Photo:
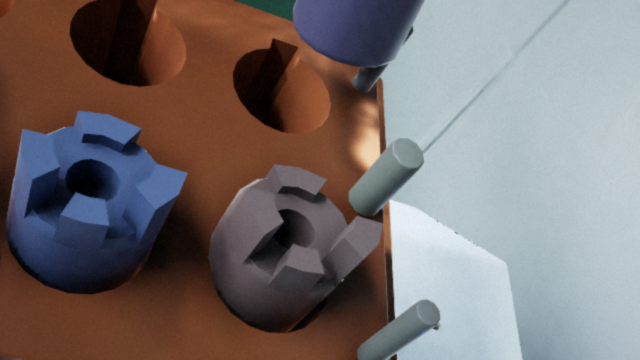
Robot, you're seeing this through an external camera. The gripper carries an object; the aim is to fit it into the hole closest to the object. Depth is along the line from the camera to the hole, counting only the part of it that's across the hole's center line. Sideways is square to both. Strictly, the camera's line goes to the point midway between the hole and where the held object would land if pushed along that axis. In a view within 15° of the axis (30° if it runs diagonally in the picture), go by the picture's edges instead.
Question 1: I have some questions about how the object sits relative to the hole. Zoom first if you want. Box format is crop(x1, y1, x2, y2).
crop(170, 0, 420, 250)
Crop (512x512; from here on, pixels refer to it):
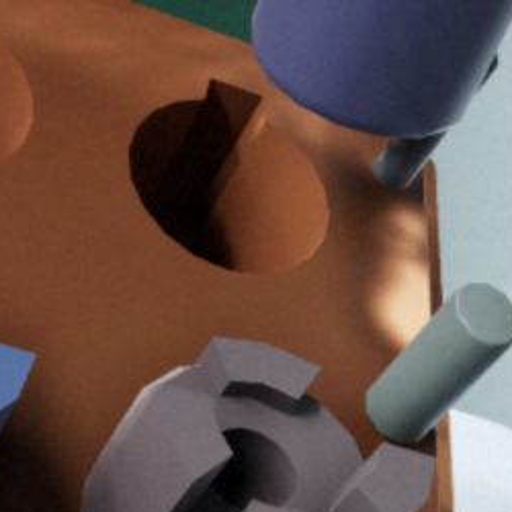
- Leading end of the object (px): (356, 72)
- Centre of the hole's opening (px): (231, 172)
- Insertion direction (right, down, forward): [-0.42, 0.53, 0.74]
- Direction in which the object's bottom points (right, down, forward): [-0.34, 0.69, 0.64]
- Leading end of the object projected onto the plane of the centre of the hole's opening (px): (288, 176)
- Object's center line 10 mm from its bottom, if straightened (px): (392, 16)
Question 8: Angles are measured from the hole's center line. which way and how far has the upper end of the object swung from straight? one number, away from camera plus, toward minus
+8°
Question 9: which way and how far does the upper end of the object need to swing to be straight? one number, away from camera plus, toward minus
-8°
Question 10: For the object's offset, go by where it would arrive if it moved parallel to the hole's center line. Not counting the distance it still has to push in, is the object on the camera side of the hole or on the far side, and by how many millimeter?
On the far side, 5.6 mm.
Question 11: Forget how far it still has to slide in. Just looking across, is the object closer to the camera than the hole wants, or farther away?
farther away
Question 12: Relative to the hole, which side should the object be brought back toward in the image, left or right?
Left
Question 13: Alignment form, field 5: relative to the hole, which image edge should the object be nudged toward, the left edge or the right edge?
Left edge
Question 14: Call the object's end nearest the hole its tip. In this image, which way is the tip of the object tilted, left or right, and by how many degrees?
Right, 8 degrees
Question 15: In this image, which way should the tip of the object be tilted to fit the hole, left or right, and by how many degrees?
Left, 8 degrees
